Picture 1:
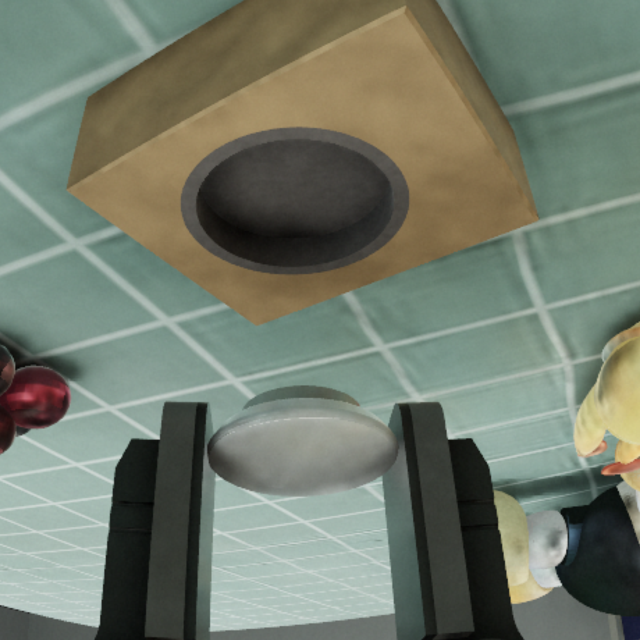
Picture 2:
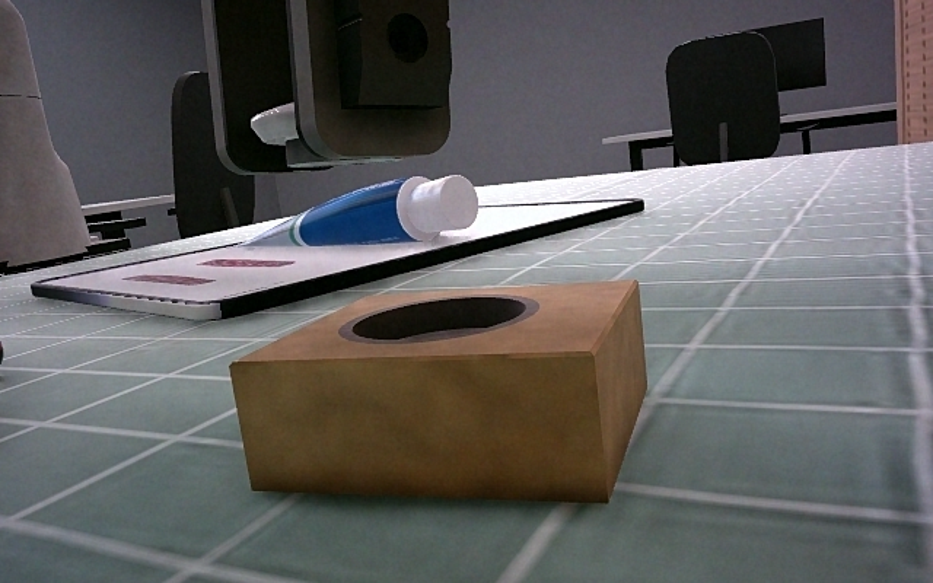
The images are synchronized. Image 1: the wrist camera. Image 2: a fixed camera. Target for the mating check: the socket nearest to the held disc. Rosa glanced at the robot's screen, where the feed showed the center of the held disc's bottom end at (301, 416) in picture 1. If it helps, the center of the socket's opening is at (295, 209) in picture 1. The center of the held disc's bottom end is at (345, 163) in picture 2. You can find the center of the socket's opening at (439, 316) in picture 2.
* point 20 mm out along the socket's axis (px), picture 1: (298, 314)
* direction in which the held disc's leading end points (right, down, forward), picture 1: [-0.04, -0.79, 0.61]
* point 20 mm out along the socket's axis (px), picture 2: (425, 209)
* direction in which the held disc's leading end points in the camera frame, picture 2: [0.06, 0.99, 0.12]
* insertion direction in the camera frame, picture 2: [0.12, 0.98, 0.18]
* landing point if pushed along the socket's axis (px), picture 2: (371, 335)
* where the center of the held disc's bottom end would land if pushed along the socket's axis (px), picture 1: (295, 262)

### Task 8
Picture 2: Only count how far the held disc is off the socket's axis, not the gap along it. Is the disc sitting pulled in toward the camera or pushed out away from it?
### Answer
Pulled in toward the camera, 7.8 mm.

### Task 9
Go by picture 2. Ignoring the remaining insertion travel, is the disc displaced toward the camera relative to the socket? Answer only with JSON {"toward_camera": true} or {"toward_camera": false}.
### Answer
{"toward_camera": true}

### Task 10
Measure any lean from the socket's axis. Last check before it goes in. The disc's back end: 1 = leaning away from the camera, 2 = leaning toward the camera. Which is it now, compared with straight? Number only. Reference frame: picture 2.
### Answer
1

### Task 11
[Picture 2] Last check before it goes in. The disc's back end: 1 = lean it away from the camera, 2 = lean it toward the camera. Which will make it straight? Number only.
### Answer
2

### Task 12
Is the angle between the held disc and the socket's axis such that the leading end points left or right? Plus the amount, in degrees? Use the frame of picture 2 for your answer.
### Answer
left, 4°

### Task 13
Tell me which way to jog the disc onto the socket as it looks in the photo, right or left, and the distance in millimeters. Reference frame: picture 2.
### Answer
Right, 12.5 millimeters

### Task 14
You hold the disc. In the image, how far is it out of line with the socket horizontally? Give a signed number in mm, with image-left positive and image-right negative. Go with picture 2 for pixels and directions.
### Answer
+12.5 mm
